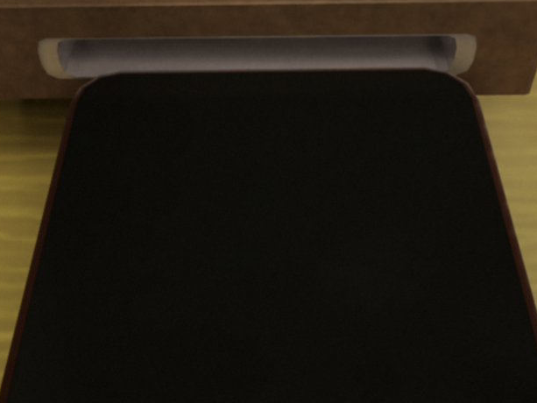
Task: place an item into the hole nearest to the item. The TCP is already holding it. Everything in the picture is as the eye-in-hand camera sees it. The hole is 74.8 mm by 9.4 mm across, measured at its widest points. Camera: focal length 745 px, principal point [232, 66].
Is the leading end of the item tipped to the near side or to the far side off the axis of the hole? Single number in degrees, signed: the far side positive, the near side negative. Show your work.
If it were straight, the item would be seen about 43° from end-on
It's seen about 46° from end-on
Its tail end leans 46 - 43 = 3° to the far side, so its leading end points to the near side
So: -3
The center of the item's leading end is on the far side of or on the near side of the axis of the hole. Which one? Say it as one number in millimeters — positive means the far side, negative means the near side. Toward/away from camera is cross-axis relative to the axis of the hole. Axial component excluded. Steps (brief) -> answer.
Leading end at [271, 79], hole at [254, 57]
Gap along the axis ≈ 2.3 mm
Pushed straight in, it lands at [271, 71]
Its miss has a component of 14.8 px to the far side
Scale that way ≈ 3.91 px/mm
Offset = 14.8 / 3.91 = 3.8 mm
So: 3.8
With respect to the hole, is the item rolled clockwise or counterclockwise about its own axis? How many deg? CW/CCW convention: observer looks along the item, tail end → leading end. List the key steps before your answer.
Across its leading end, its midline runs from [100, 81] to [446, 77]
Matched to the hole, that would run from [100, 80] to [446, 78]
So it's rolled about 1° counterclockwise
So: 1° counterclockwise
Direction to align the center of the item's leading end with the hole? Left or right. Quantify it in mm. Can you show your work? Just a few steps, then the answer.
Leading end at [271, 79], hole at [254, 57]
Gap along the axis ≈ 2.3 mm
Pushed straight in, it lands at [271, 71]
Its miss has a component of 16.4 px right
Scale that way ≈ 5.25 px/mm
Offset = 16.4 / 5.25 = 3.1 mm
So: 3.1 mm left
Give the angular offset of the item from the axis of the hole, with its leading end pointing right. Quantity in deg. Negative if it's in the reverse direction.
0
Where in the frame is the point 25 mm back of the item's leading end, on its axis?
[272, 188]
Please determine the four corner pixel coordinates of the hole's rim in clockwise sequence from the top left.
[53, 40], [459, 35], [451, 73], [63, 77]
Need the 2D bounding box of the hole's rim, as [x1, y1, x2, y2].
[53, 35, 459, 77]
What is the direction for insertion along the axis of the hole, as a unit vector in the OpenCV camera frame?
[0.03, -0.67, 0.74]
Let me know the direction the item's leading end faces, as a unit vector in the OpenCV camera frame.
[0.03, -0.71, 0.70]
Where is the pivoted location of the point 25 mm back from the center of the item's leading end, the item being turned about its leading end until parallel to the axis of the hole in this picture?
[272, 183]
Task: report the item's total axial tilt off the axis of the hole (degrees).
3
